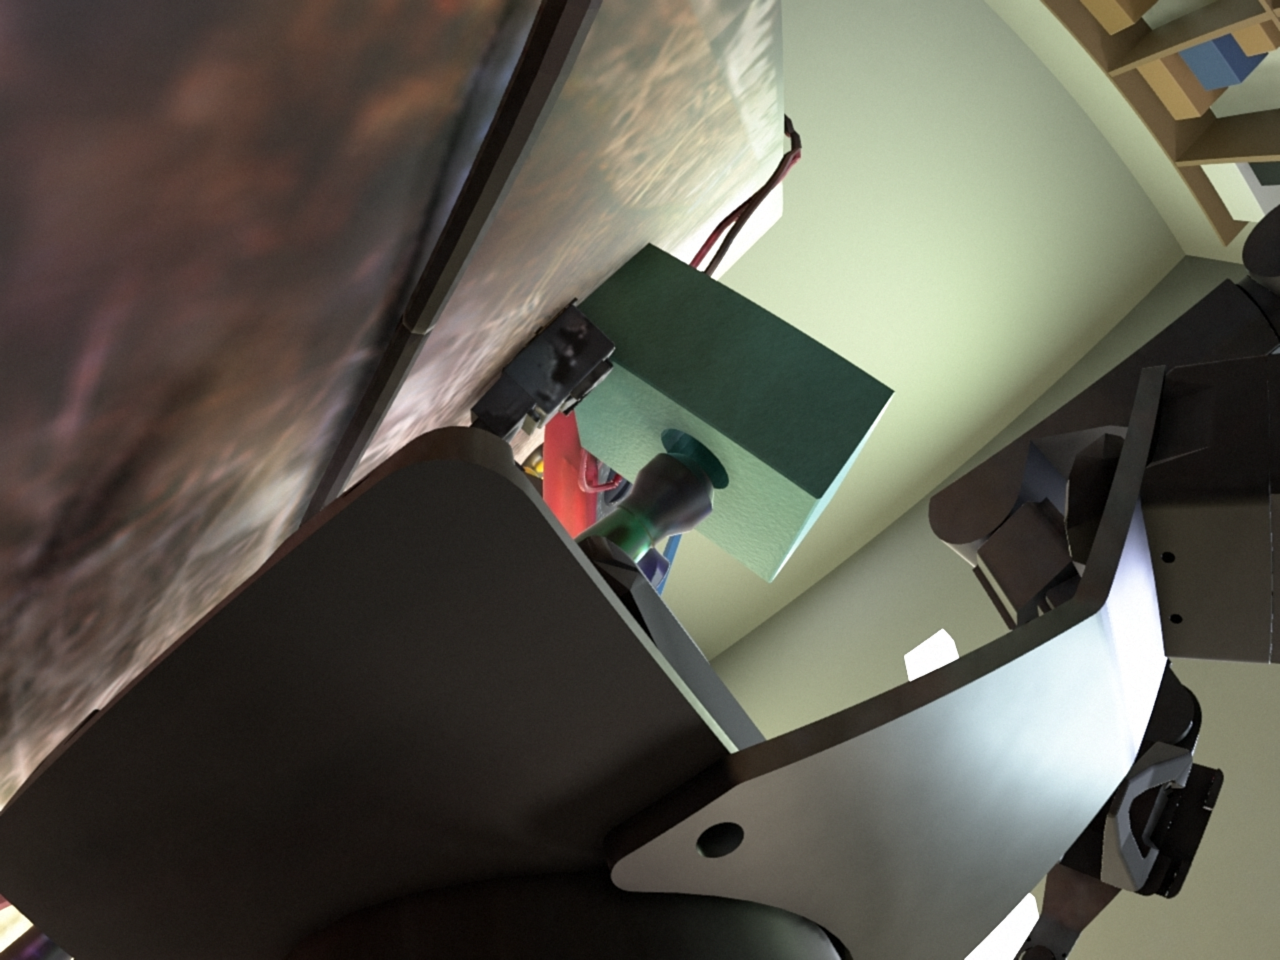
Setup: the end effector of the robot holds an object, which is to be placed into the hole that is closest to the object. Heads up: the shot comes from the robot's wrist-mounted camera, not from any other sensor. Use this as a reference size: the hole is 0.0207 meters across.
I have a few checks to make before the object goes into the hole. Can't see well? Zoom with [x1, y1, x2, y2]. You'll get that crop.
[590, 400, 810, 620]
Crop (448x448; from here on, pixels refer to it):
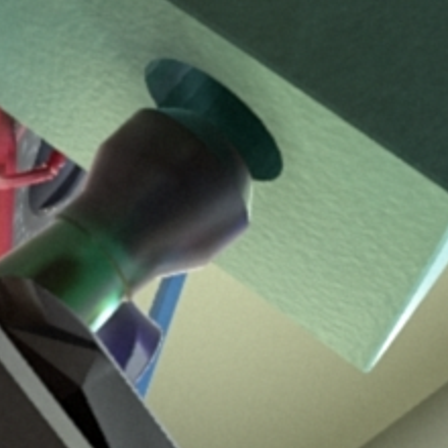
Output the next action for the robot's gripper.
Tilt the object's back end 8 degrees right, pivoting on its leading end. Shift the object 2.5 mm left. Then guide it straight in.
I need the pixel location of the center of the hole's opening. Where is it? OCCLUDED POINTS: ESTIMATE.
[212, 121]
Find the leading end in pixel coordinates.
[211, 154]
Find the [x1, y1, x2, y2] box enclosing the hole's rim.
[144, 57, 283, 182]
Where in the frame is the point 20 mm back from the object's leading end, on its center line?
[89, 260]
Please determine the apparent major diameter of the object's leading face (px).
132 px
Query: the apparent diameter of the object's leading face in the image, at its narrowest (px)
50 px
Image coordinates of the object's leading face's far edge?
[196, 171]
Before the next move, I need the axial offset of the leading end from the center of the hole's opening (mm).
3.3 mm
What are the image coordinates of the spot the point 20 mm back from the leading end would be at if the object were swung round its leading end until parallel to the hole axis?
[106, 277]
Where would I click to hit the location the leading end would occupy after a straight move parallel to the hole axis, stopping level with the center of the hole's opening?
[228, 134]
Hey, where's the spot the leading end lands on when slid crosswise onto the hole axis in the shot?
[196, 140]
